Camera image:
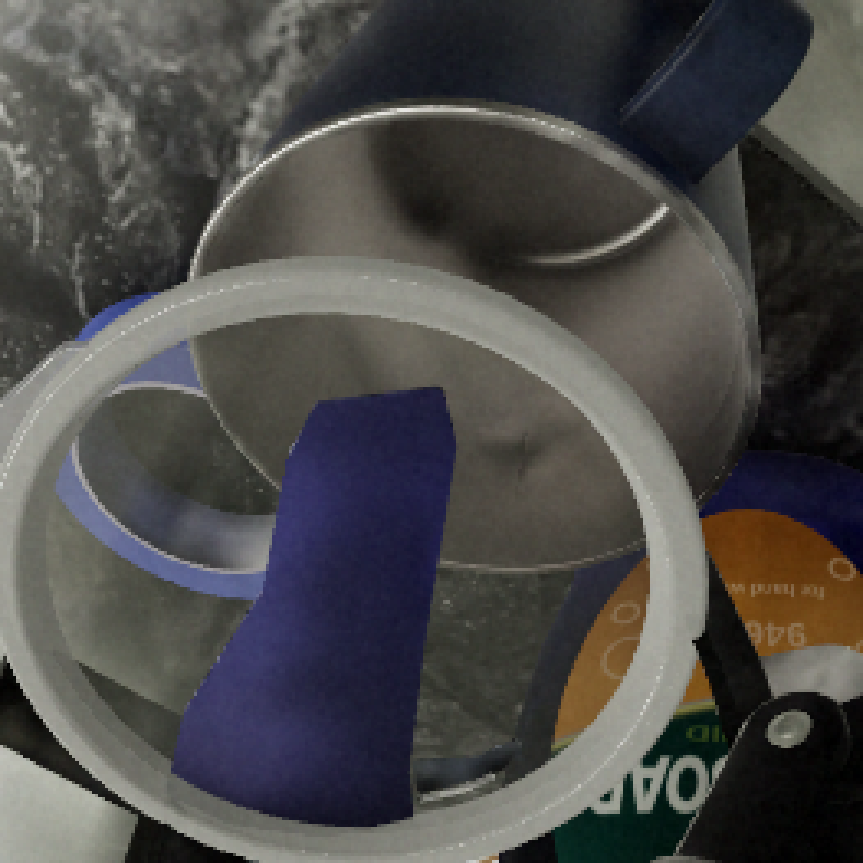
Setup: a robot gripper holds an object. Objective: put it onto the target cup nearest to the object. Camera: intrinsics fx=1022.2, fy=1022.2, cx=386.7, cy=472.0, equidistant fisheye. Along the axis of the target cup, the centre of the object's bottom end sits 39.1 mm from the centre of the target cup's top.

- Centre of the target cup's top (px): [461, 381]
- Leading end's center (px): [333, 616]
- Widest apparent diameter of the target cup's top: 589 px
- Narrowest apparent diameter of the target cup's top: 456 px
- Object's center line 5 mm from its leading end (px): [330, 639]
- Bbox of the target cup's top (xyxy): [185, 108, 761, 576]
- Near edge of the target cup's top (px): [549, 122]
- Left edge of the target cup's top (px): [182, 293]
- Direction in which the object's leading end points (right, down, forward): [0.05, -0.46, 0.89]
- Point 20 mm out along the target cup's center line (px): [434, 474]
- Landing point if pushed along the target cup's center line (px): [401, 420]
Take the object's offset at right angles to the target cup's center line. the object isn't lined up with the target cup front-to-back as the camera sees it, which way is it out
back, away from the camera
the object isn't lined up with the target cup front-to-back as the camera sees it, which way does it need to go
forward, toward the camera
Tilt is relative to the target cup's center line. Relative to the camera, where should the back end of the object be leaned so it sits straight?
Away from the camera
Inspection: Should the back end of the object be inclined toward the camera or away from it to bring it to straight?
The back end should be inclined 20° away from the camera.
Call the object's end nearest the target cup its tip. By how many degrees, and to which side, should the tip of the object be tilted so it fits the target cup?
6° to the right
